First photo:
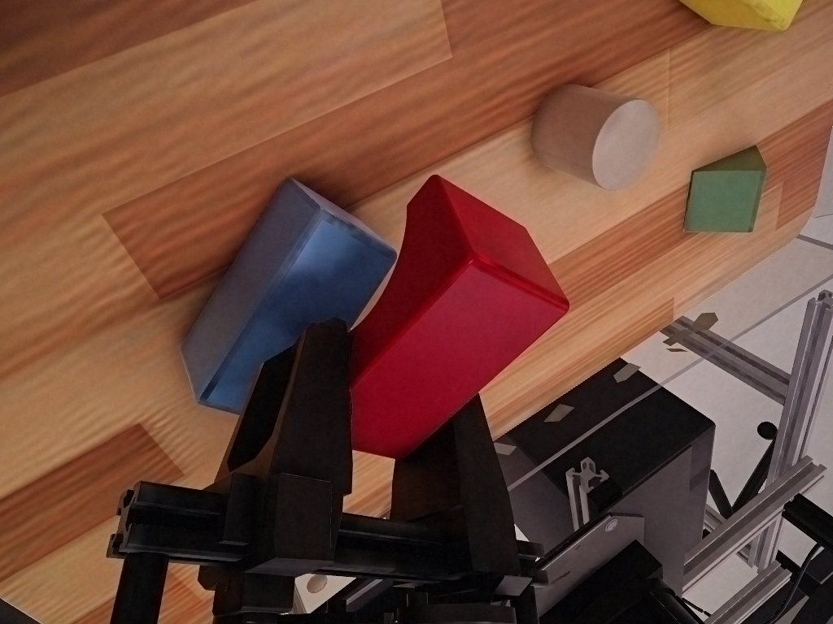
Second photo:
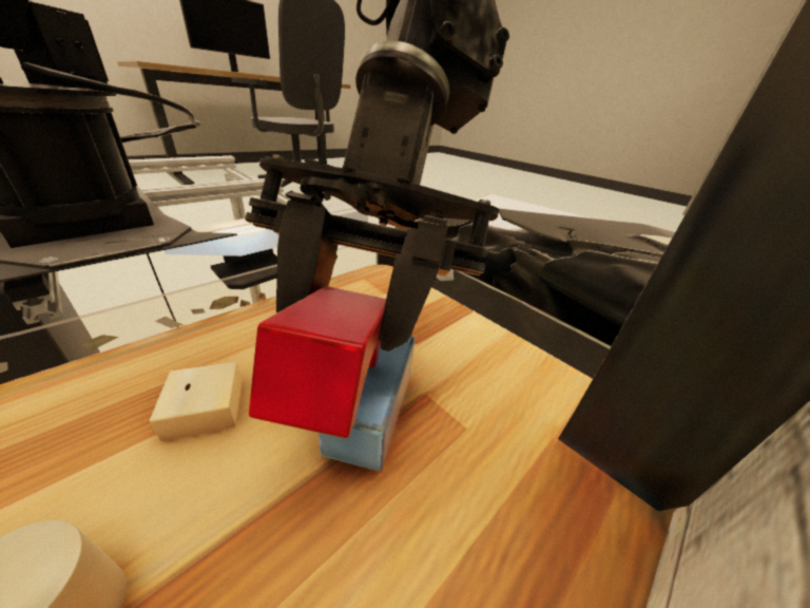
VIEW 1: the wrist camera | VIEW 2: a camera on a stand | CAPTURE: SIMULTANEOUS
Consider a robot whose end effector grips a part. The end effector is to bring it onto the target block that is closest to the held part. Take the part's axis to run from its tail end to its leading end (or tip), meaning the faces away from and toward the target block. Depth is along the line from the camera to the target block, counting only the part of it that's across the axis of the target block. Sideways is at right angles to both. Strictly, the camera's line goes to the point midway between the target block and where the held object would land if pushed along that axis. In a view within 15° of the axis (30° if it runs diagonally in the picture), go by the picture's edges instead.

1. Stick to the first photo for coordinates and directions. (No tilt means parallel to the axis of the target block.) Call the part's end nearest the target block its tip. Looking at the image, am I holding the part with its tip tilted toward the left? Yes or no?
No
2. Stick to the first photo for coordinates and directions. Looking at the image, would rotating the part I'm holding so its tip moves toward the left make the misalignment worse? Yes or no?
No
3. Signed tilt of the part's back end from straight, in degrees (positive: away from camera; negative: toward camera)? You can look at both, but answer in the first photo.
+4°
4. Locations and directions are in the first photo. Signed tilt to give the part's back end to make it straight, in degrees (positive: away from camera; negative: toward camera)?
-4°
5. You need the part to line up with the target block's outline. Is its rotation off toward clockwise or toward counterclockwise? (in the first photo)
It's off toward counterclockwise.
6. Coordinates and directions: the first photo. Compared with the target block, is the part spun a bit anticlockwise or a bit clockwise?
anticlockwise
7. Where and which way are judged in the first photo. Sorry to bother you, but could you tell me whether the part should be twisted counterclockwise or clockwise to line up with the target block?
Clockwise
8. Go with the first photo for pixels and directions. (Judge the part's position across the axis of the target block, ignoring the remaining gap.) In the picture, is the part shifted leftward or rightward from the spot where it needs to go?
It's shifted rightward.
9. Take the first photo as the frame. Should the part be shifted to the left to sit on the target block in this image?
Yes
